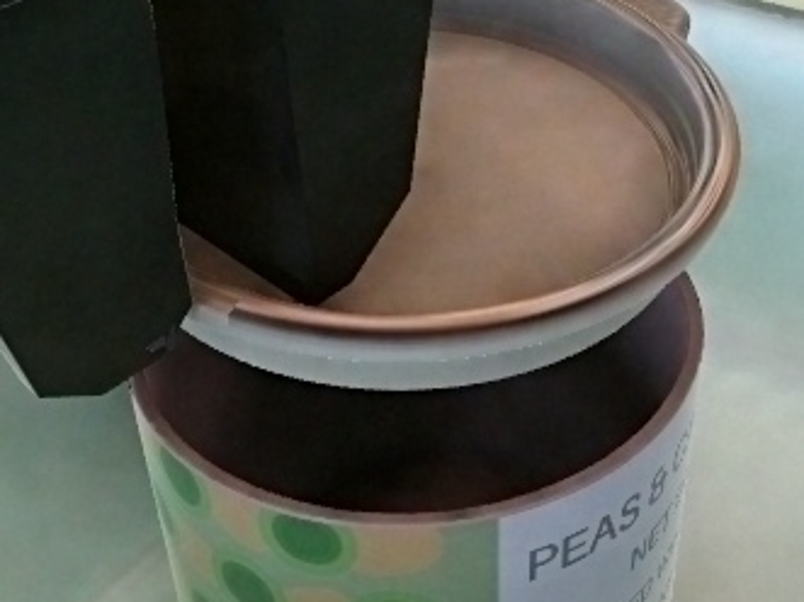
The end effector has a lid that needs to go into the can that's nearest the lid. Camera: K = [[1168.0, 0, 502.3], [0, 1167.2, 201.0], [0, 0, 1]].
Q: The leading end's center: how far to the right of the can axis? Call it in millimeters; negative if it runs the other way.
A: -0.4

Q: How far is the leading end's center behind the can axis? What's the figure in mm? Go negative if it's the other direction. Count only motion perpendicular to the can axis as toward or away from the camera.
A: -0.3

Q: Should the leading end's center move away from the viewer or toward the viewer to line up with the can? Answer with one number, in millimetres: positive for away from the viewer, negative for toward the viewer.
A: 0.3

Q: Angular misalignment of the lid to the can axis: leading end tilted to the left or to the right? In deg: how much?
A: 2° left

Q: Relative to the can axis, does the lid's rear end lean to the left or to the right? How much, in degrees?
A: 2° right

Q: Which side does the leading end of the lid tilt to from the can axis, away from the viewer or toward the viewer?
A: away

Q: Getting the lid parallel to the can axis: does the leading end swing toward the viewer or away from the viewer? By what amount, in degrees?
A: 6° toward
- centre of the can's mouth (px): (418, 304)
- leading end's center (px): (408, 177)
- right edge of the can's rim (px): (683, 290)
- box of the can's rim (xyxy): [142, 163, 686, 512]
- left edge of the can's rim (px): (144, 319)
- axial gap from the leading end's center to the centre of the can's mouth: 16.8 mm
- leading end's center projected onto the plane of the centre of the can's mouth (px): (414, 306)
